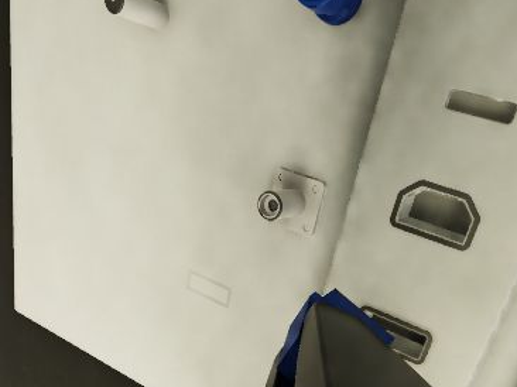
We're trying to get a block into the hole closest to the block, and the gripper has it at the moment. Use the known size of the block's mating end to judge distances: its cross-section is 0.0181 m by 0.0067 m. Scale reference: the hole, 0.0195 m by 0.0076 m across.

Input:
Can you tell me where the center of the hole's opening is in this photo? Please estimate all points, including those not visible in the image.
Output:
(391, 334)
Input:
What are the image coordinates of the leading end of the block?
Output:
(357, 322)
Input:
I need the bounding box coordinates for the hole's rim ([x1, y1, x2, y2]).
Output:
[358, 310, 426, 359]
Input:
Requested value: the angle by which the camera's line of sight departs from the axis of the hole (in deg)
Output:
25°
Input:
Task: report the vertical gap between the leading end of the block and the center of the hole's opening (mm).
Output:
28.4 mm
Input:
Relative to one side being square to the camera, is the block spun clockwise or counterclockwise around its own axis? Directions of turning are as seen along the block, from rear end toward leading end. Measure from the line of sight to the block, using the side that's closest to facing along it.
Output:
counterclockwise
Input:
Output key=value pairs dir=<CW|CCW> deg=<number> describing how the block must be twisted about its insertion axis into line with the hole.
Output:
dir=CCW deg=18
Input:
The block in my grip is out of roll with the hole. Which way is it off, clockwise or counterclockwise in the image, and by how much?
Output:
Clockwise, by 18°.
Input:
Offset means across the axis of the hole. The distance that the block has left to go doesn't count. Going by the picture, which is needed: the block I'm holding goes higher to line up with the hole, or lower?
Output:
lower
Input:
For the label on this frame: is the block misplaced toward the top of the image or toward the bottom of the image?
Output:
Top
